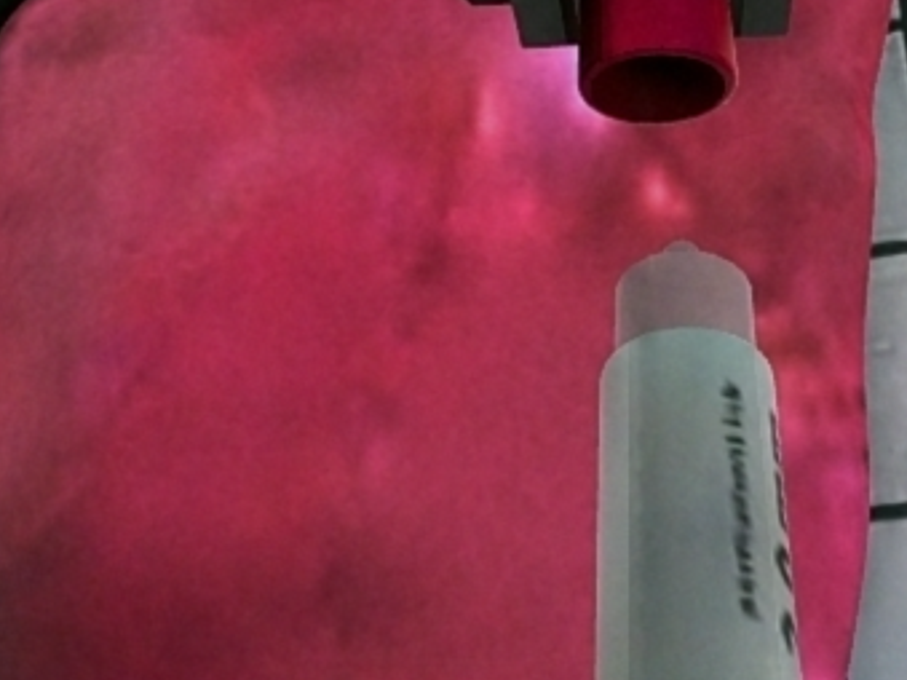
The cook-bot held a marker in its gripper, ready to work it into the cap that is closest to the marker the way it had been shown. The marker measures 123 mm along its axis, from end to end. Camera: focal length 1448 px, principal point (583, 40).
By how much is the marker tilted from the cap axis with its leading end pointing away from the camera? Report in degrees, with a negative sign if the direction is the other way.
18

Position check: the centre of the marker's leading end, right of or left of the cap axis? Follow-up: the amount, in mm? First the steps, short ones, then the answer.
Leading end at (681, 244), cap at (657, 89)
Gap along the axis ≈ 17.7 mm
Pushed straight in, it lands at (672, 84)
Its miss has a component of 15.0 px right
Scale that way ≈ 9.82 px/mm
Offset = 15.0 / 9.82 = 1.5 mm
So: 1.5 mm right

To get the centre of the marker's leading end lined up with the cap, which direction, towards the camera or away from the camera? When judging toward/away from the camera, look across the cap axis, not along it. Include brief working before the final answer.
Leading end at (681, 244), cap at (657, 89)
Gap along the axis ≈ 17.7 mm
Pushed straight in, it lands at (672, 84)
Its miss has a component of 4.4 px towards the camera
Scale that way ≈ 4.85 px/mm
Offset = 4.4 / 4.85 = 0.9 mm
So: Away
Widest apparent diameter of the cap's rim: 136 px
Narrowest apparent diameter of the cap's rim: 67 px
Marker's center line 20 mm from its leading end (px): (688, 424)
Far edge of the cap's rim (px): (659, 121)
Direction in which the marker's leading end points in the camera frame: [0.02, -0.65, 0.76]
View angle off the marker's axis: 49°
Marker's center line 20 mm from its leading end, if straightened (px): (692, 455)
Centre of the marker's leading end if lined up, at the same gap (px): (665, 249)
